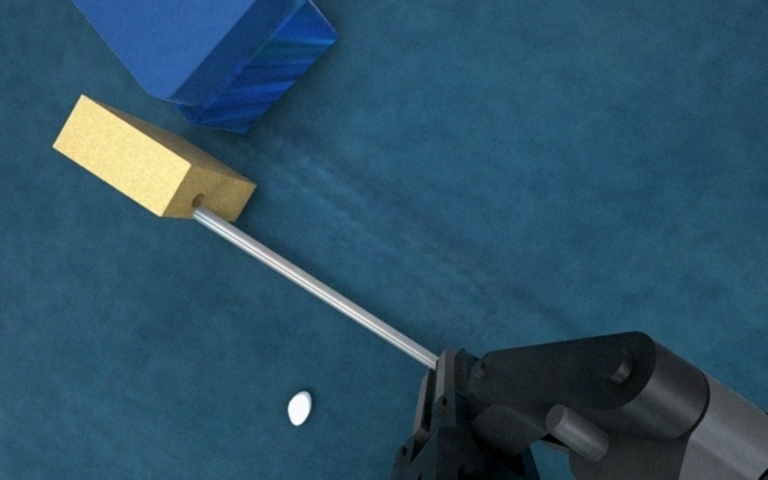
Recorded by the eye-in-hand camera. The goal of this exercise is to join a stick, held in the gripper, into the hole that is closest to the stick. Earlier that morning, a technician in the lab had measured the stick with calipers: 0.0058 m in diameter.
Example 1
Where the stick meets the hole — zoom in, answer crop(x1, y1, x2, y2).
crop(150, 150, 250, 250)
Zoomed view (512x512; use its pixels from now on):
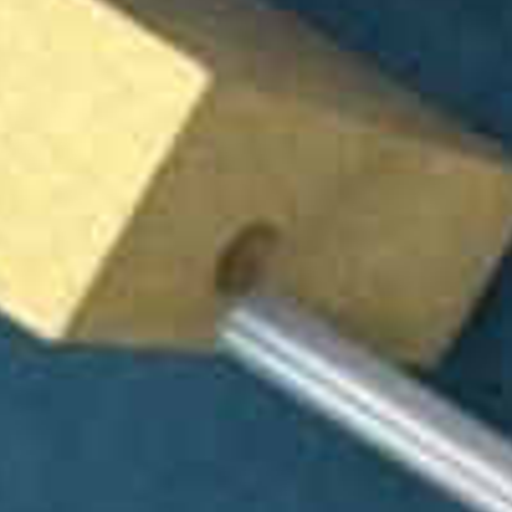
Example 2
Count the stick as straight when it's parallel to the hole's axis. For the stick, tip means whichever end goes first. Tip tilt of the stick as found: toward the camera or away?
As found, the tip is tilted 3° toward the camera.
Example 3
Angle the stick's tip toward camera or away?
away
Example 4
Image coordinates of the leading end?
(237, 313)
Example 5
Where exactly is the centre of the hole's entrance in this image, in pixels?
(246, 256)
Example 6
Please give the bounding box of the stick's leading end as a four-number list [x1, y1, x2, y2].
[209, 281, 264, 345]
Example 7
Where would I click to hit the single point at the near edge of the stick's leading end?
(222, 304)
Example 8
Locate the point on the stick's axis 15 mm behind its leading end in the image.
(400, 416)
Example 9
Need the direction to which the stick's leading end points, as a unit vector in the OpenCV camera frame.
[-0.84, -0.54, 0.00]
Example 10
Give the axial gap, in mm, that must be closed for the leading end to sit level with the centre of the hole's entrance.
2 mm
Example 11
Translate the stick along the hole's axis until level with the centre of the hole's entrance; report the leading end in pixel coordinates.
(217, 300)
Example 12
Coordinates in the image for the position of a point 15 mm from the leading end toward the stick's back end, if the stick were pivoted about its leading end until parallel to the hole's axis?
(395, 415)
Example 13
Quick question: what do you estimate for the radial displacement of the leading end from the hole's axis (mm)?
4
